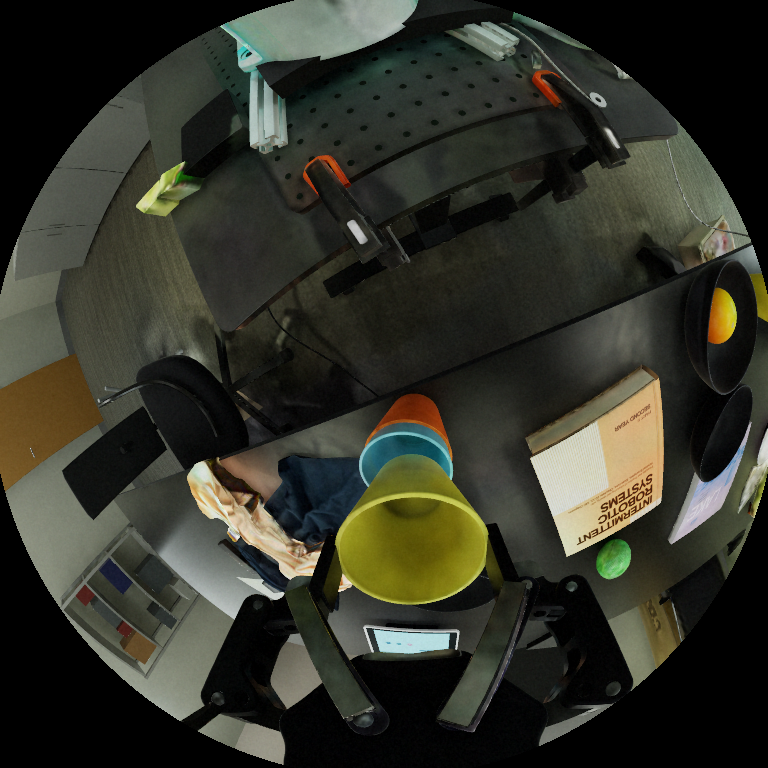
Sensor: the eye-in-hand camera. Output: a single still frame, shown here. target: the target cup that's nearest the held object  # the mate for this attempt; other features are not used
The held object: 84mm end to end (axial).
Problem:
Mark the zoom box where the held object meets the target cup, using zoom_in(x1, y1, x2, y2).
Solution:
zoom_in(270, 360, 520, 610)
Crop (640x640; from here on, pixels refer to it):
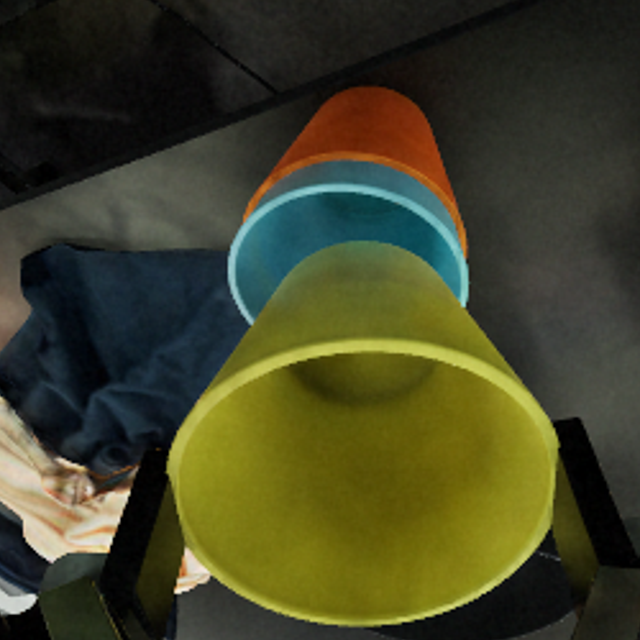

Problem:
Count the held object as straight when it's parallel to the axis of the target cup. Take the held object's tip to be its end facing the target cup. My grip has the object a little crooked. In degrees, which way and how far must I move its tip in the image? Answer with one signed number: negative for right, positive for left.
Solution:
-4°

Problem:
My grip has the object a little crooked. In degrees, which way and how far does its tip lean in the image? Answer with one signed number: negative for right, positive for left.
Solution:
4°

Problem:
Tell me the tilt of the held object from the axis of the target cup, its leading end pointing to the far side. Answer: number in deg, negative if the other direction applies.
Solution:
+16

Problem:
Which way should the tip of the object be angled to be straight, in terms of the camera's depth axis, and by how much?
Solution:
Toward the camera, 16°

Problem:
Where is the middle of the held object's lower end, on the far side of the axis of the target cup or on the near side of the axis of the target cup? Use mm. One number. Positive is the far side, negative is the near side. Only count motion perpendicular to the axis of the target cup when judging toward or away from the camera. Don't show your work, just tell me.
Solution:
-1.1
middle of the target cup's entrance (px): [346, 287]
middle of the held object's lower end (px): [362, 324]
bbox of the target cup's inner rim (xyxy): [235, 191, 460, 366]
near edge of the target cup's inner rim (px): [360, 192]
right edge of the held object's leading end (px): [452, 333]
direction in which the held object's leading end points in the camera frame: [0.08, -0.09, 0.99]
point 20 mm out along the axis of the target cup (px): [338, 329]
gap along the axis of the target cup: 17.3 mm
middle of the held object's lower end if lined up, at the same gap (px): [339, 323]
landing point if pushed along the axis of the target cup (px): [367, 288]
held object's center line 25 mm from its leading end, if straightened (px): [352, 384]
